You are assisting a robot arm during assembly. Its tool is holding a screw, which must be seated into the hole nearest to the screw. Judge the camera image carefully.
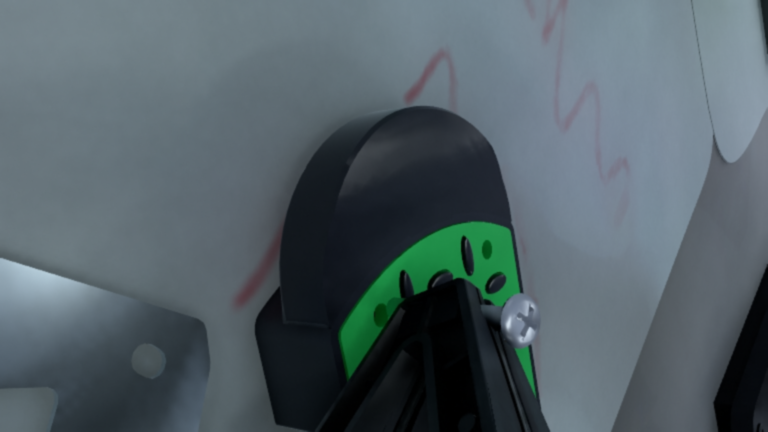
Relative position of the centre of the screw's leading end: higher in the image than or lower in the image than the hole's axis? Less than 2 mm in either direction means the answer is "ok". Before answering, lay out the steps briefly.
Leading end at [394, 308], hole at [381, 315]
Gap along the axis ≈ 3.6 mm
Pushed straight in, it lands at [378, 307]
Its miss has a component of 8.2 px toward the top of the picture
Scale that way ≈ 5.65 px/mm
Offset = 8.2 / 5.65 = 1.5 mm
So: ok
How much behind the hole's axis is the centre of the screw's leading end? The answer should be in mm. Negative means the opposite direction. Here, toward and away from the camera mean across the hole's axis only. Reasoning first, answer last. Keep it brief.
Leading end at [394, 308], hole at [381, 315]
Gap along the axis ≈ 3.6 mm
Pushed straight in, it lands at [378, 307]
Its miss has a component of 3.0 px toward the viewer
Scale that way ≈ 3.48 px/mm
Offset = 3.0 / 3.48 = 0.9 mm
So: -0.9
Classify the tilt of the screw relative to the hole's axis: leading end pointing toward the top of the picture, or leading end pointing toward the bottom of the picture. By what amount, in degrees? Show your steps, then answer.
Leading end at [394, 308]
30 mm back along its center line: [522, 321]
If it were straight, that would be at [552, 319]
The difference has a component of 3.8 px toward the bottom of the picture
At about 6.85 px/mm, that's 3.8 / 6.85 = 0.6 mm
Its tail end leans asin(0.6 / 30) = 1° that way, so its leading end points toward the top of the picture
So: up, 1 degree
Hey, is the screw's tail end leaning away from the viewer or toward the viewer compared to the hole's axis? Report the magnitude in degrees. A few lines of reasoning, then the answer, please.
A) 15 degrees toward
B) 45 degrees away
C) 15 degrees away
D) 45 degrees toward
If it were straight, the screw would be seen about 53° from end-on
It's seen about 38° from end-on
Its tail end leans 53 - 38 = 15° toward the viewer, so its leading end points away from the viewer
So: A
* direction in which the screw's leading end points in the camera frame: [-0.60, 0.04, 0.80]
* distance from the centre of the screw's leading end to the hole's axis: 1.7 mm
